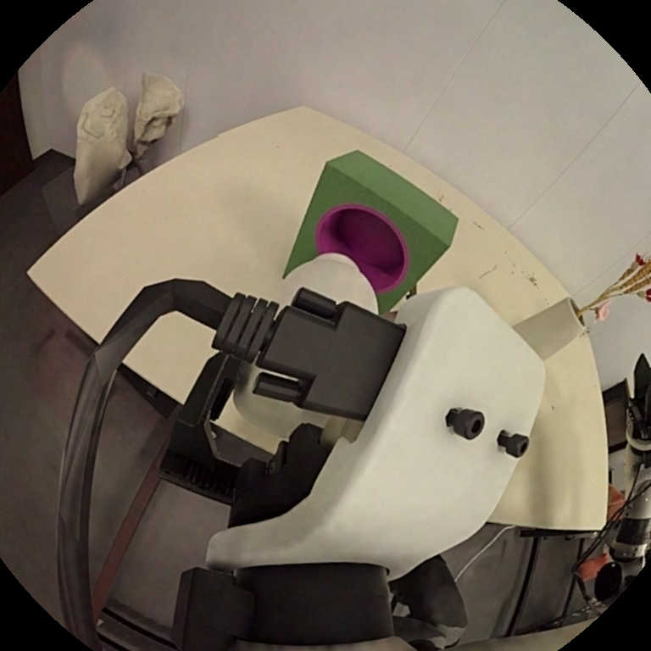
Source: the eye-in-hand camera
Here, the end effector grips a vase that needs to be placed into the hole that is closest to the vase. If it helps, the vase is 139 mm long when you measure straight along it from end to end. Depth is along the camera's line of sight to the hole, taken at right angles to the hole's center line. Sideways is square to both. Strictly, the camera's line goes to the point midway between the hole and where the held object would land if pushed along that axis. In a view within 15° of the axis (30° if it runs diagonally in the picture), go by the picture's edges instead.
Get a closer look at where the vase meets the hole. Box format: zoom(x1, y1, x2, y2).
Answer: zoom(160, 140, 540, 520)
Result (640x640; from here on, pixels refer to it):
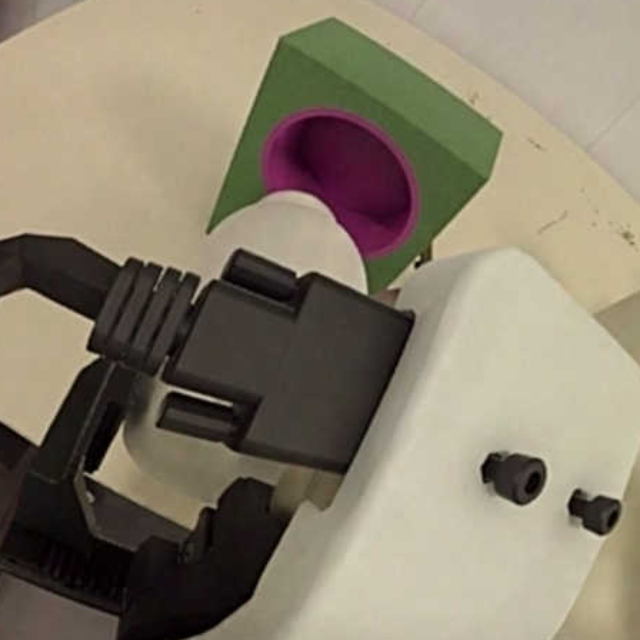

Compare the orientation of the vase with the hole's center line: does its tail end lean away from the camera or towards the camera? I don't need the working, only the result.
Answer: Towards

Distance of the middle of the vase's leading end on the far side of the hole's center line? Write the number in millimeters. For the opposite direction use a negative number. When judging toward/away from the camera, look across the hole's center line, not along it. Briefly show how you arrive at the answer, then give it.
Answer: Leading end at [292, 228], hole at [335, 189]
Gap along the axis ≈ 9.1 mm
Pushed straight in, it lands at [300, 219]
Its miss has a component of 45.6 px away from the camera
Scale that way ≈ 1.47 px/mm
Offset = 45.6 / 1.47 = 31.0 mm
Answer: +31.0

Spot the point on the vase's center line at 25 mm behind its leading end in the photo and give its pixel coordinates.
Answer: [285, 257]

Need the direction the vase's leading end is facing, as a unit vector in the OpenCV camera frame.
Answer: [0.16, -0.70, 0.69]

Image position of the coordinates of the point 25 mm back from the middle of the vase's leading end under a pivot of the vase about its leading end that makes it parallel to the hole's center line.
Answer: [268, 255]

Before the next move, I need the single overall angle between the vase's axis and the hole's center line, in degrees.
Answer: 20

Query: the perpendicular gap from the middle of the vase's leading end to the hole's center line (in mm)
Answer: 31.2
